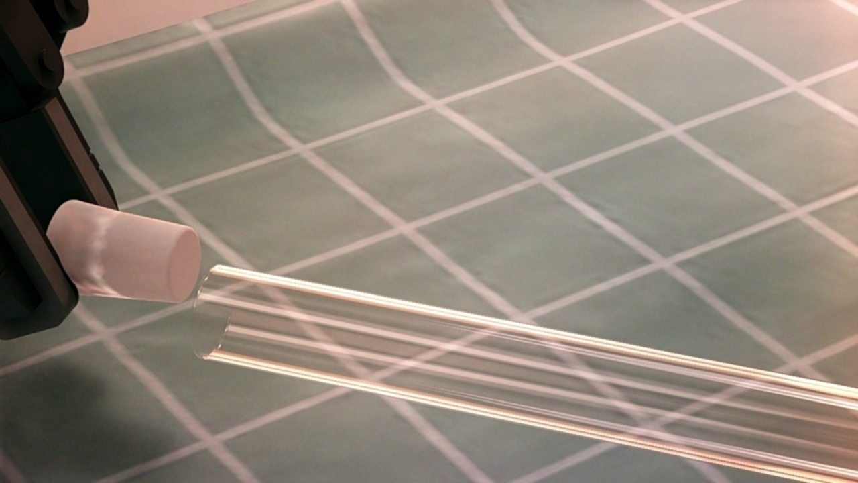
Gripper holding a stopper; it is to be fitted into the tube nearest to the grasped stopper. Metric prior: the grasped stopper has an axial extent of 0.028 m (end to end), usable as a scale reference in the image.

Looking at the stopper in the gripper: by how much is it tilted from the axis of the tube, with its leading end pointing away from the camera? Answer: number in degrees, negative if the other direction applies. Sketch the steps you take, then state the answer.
Leading end at (185, 265)
20 mm back along its center line: (98, 251)
If it were straight, that would be at (99, 248)
The difference has a component of 0.5 px farther from the camera
At about 2.1 px/mm, that's 0.5 / 2.1 = 0.2 mm
Its back end leans asin(0.2 / 20) = 1° that way, so its leading end points closer to the camera
Answer: -1
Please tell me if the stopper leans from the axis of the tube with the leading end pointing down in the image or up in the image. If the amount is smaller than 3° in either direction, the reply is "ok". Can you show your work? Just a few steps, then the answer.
Leading end at (185, 265)
20 mm back along its center line: (98, 251)
If it were straight, that would be at (99, 248)
The difference has a component of 3.5 px down in the image
At about 4.81 px/mm, that's 3.5 / 4.81 = 0.7 mm
Its back end leans asin(0.7 / 20) = 2° that way, so its leading end points up in the image
Answer: ok
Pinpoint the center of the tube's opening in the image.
(210, 311)
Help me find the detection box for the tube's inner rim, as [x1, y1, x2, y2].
[191, 267, 229, 354]
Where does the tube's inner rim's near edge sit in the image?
(192, 307)
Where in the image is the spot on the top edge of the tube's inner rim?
(219, 267)
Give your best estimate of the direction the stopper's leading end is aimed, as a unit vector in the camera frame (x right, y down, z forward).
[0.93, 0.14, -0.33]
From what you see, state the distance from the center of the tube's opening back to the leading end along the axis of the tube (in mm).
7.0
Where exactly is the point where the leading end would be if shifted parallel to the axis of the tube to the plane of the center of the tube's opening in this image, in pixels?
(216, 271)
